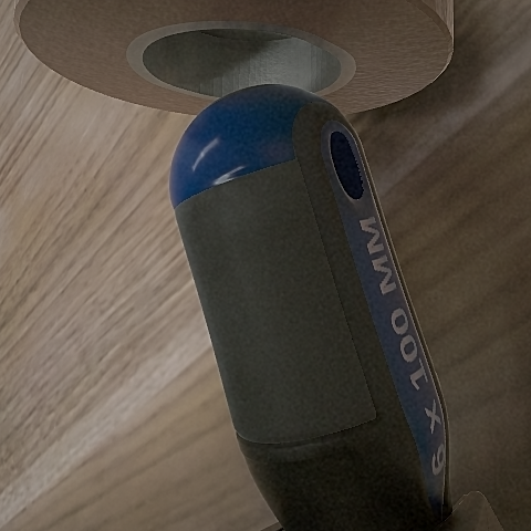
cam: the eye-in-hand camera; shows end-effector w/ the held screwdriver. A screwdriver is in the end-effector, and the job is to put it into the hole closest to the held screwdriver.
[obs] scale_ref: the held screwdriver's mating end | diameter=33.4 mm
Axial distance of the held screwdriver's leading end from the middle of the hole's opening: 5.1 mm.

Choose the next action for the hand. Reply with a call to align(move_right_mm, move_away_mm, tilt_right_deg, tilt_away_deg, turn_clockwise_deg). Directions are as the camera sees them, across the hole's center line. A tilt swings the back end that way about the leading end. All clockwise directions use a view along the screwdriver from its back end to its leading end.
align(-0.2, 0.5, -18, 4, 0)
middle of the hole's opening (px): (243, 71)
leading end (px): (244, 98)
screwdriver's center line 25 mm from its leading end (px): (285, 234)
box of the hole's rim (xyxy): [142, 28, 341, 99]
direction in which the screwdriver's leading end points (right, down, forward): [-0.29, -0.95, 0.11]
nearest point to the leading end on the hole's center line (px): (242, 99)
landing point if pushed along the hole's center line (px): (245, 70)
